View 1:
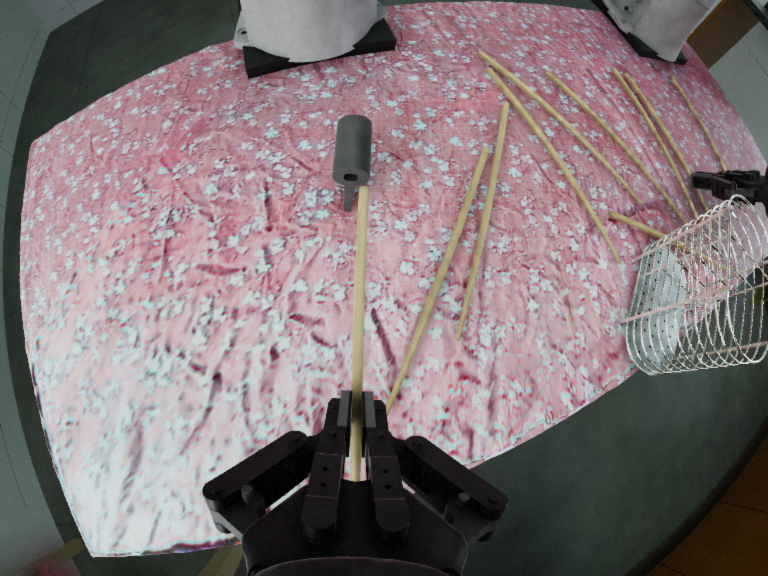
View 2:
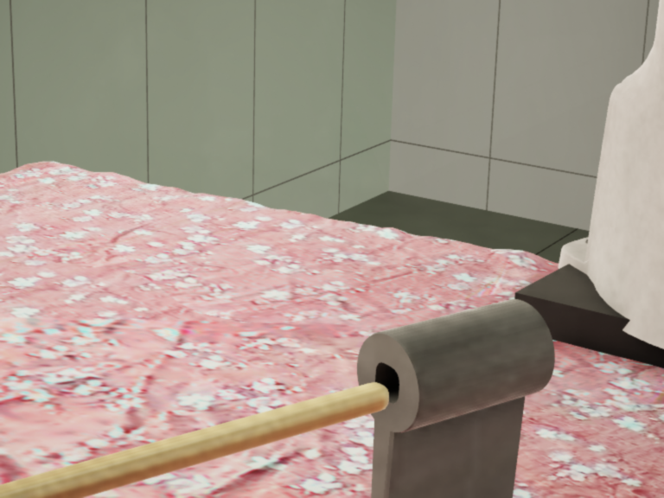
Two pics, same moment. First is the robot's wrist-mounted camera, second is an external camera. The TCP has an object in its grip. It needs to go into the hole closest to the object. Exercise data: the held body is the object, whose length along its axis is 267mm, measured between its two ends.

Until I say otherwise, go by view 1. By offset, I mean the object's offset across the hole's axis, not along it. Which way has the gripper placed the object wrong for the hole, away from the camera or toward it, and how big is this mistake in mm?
Toward the camera, 2.4 mm.

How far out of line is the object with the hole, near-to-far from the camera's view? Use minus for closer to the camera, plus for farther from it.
-2.4 mm

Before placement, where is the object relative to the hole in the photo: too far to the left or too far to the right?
It's too far to the right.

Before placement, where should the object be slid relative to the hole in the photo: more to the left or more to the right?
It should be slid more to the left.
